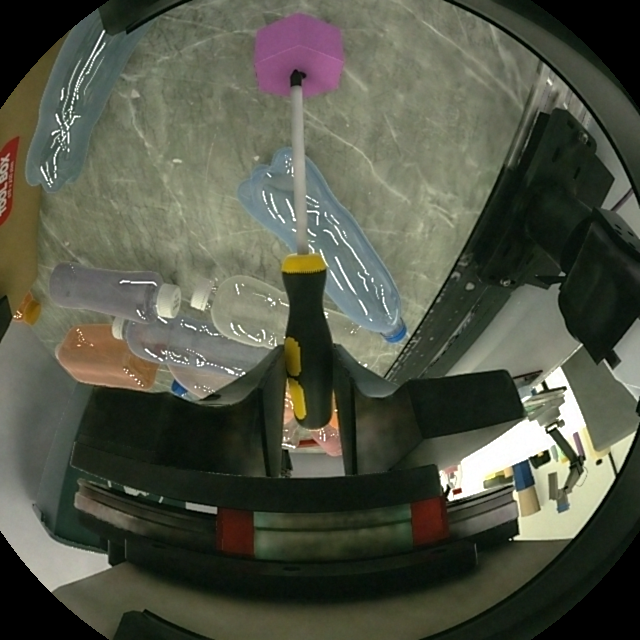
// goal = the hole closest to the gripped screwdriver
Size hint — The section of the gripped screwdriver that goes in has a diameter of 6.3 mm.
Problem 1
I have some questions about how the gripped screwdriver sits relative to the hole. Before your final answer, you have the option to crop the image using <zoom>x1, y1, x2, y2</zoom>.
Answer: <zoom>250, 40, 350, 140</zoom>
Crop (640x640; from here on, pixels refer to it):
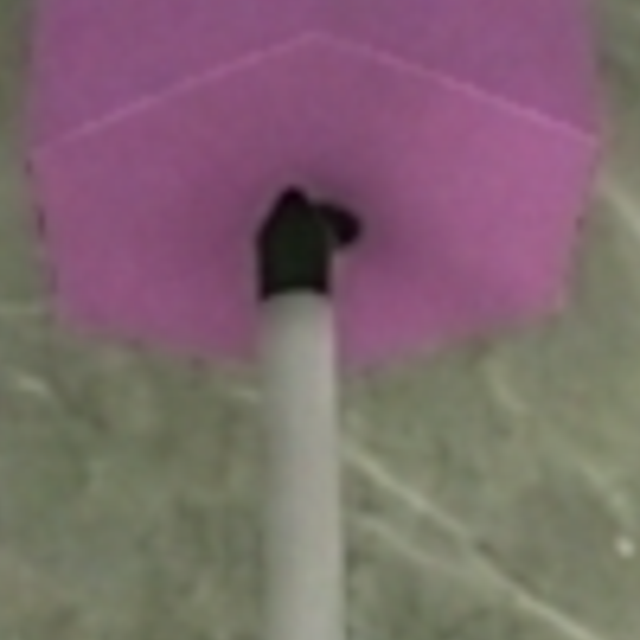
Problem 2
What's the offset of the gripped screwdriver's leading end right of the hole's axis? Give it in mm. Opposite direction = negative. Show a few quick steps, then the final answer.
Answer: Leading end at (291, 192), hole at (312, 230)
Gap along the axis ≈ 0.6 mm
Pushed straight in, it lands at (291, 187)
Its miss has a component of 20.0 px left
Scale that way ≈ 12.75 px/mm
Offset = 20.0 / 12.75 = 1.6 mm
Final answer: -1.6
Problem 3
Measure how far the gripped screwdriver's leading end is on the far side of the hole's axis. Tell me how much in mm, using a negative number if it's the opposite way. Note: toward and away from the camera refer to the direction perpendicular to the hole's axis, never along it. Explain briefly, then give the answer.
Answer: Leading end at (291, 192), hole at (312, 230)
Gap along the axis ≈ 0.6 mm
Pushed straight in, it lands at (291, 187)
Its miss has a component of 43.9 px closer to the camera
Scale that way ≈ 7.11 px/mm
Offset = 43.9 / 7.11 = 6.2 mm
Final answer: -6.2
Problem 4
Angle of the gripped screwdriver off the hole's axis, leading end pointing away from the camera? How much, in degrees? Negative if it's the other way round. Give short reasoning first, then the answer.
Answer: Leading end at (291, 192)
30 mm back along its center line: (300, 503)
If it were straight, that would be at (296, 479)
The difference has a component of 27.2 px farther from the camera
At about 6.39 px/mm, that's 27.2 / 6.39 = 4.3 mm
Its tail end leans asin(4.3 / 30) = 8° that way, so its leading end points closer to the camera
Final answer: -8
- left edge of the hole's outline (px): (266, 232)
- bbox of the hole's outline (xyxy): [267, 204, 357, 254]
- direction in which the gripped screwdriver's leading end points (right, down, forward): [-0.04, -0.93, -0.37]
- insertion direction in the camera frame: [-0.04, -0.97, -0.23]
